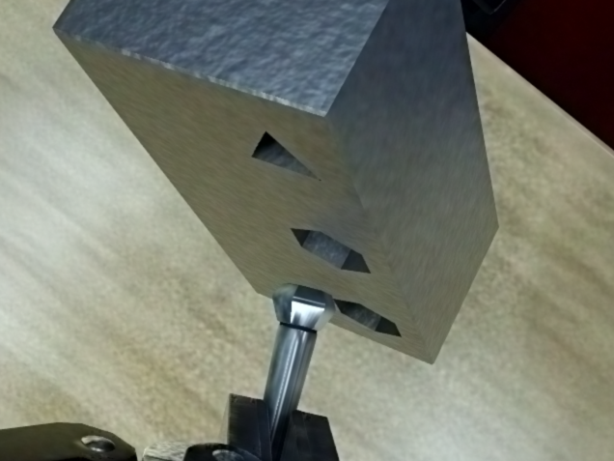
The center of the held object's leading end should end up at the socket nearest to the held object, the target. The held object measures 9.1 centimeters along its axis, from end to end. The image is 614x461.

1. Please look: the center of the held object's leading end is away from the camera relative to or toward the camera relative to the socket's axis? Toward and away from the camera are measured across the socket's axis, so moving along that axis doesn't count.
Away

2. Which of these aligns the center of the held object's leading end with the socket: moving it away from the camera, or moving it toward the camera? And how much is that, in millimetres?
Toward, 4.9 mm

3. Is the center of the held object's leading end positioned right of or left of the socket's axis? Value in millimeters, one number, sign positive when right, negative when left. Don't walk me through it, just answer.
-0.6

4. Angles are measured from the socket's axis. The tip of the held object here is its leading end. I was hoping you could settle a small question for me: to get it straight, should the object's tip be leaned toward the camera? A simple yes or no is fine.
No

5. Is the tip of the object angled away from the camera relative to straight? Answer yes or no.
no

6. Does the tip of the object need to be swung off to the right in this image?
Yes.

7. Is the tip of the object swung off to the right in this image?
No.
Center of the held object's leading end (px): (307, 287)
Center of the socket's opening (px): (330, 250)
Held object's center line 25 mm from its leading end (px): (276, 418)
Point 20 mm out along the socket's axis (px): (280, 345)
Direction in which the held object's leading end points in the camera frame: [0.23, -0.97, 0.08]
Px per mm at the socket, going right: 5.4
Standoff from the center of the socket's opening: 6.9 mm
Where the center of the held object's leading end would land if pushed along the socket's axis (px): (324, 256)
